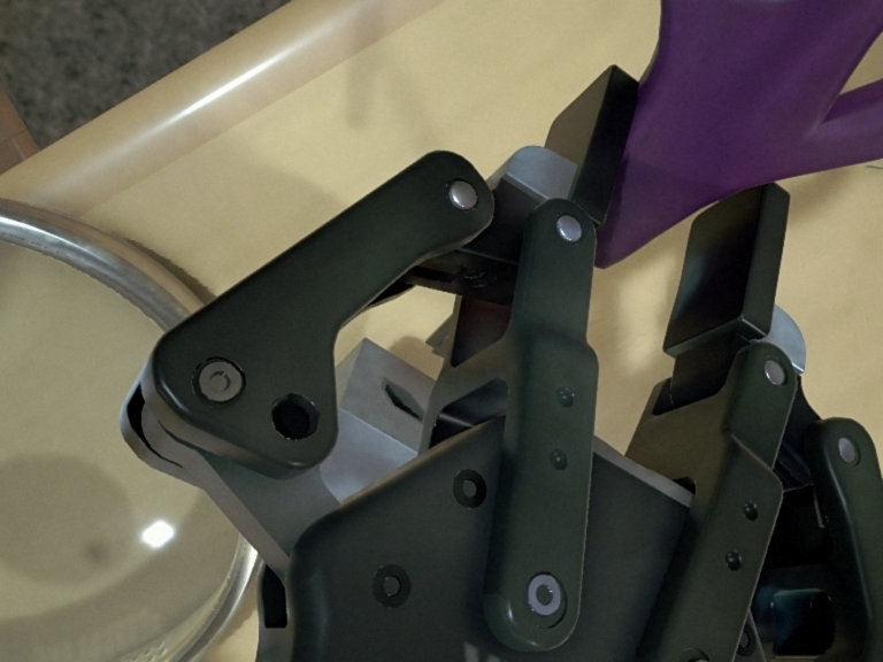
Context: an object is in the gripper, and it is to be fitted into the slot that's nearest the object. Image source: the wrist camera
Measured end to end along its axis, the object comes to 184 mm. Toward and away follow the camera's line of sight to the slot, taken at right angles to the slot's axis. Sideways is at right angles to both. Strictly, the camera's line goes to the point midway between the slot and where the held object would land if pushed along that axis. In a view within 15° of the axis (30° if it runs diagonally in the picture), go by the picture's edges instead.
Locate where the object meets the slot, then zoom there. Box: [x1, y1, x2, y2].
[350, 300, 490, 440]
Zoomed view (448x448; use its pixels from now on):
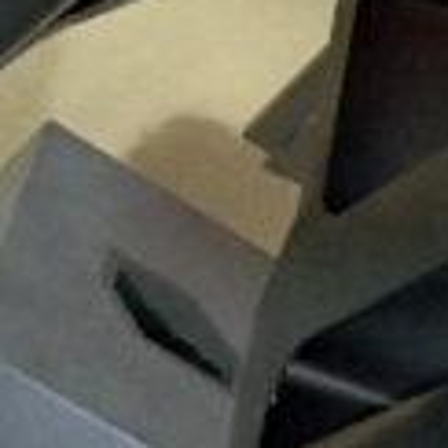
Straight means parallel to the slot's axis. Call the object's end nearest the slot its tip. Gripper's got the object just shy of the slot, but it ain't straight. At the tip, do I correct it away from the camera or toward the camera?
Toward
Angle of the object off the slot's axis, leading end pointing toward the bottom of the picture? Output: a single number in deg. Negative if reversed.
0
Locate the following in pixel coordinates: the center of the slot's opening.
(175, 323)
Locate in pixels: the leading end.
(280, 164)
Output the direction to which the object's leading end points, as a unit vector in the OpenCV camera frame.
[-0.47, 0.43, 0.77]
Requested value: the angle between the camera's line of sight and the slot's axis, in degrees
44°
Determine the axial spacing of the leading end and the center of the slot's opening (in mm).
21.7 mm
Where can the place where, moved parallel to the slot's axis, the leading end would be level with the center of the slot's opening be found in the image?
(154, 276)
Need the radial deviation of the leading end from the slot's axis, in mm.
5.2 mm
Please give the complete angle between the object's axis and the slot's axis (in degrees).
9°
